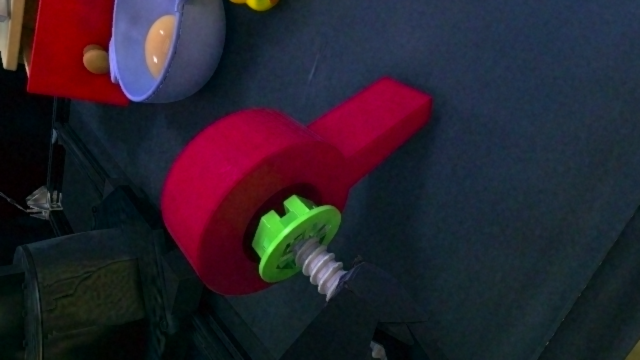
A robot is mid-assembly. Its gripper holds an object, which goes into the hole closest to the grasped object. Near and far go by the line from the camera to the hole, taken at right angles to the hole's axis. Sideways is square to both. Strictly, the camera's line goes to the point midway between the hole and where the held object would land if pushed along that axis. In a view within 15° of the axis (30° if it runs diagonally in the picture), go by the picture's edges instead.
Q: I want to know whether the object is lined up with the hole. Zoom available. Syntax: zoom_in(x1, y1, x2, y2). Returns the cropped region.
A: zoom_in(180, 110, 390, 320)
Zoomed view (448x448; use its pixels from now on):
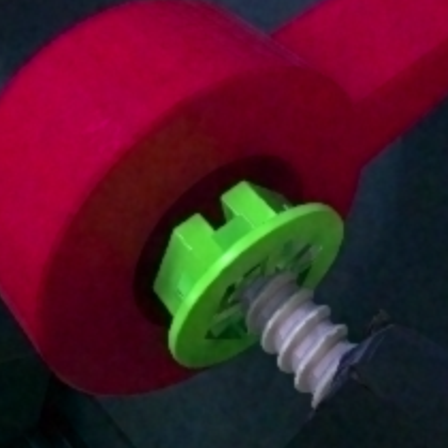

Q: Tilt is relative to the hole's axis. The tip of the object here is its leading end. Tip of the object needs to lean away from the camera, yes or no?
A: Yes

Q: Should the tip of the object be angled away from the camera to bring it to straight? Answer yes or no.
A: yes

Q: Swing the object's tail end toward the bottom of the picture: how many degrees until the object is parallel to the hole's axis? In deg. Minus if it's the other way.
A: -4

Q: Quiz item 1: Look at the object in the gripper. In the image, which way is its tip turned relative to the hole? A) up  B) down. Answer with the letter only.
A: A

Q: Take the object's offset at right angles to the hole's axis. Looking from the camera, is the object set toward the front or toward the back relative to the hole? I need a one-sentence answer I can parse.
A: It is set toward the front.

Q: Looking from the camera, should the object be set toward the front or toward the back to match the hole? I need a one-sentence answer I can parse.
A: It should be set toward the back.

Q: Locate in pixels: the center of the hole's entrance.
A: (225, 244)

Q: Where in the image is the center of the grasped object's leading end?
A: (218, 238)

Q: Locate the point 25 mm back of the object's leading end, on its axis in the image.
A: (314, 348)

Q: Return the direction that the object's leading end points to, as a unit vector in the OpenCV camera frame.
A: [-0.64, -0.62, 0.46]

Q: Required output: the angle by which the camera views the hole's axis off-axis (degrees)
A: 56 deg

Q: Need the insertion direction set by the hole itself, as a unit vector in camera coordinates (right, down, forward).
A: [-0.65, -0.51, 0.56]

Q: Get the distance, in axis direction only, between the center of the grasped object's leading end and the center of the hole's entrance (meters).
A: 0.0032 m

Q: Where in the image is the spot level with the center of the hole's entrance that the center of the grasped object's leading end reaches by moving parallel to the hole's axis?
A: (206, 227)
